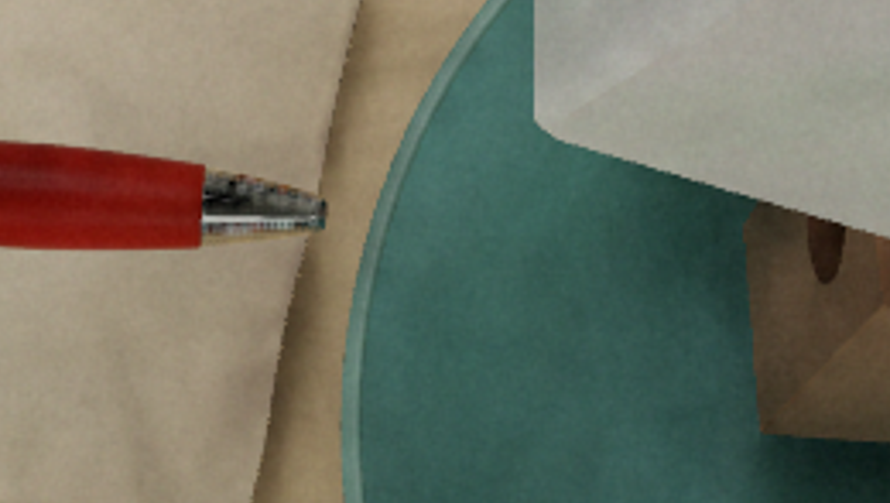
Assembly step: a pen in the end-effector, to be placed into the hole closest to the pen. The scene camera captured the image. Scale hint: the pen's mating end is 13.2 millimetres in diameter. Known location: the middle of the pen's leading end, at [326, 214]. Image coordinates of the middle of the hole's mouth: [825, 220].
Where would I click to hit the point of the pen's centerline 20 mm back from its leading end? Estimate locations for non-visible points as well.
[162, 204]

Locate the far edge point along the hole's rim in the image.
[807, 219]

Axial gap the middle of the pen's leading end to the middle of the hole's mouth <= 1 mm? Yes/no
No

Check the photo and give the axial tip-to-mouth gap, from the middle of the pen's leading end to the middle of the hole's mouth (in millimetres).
57.0

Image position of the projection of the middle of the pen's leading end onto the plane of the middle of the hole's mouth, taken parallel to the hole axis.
[811, 241]

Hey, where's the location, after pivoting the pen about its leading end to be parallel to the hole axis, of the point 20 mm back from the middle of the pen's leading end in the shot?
[163, 205]

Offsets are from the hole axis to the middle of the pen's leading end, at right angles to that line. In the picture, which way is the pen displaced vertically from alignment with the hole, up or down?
Down

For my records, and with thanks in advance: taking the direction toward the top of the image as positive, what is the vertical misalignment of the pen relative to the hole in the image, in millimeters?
-2.6 mm

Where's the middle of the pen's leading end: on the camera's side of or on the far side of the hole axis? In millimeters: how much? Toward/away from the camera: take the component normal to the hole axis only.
5.7 mm to the far side

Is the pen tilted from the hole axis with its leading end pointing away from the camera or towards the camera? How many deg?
1.9° away
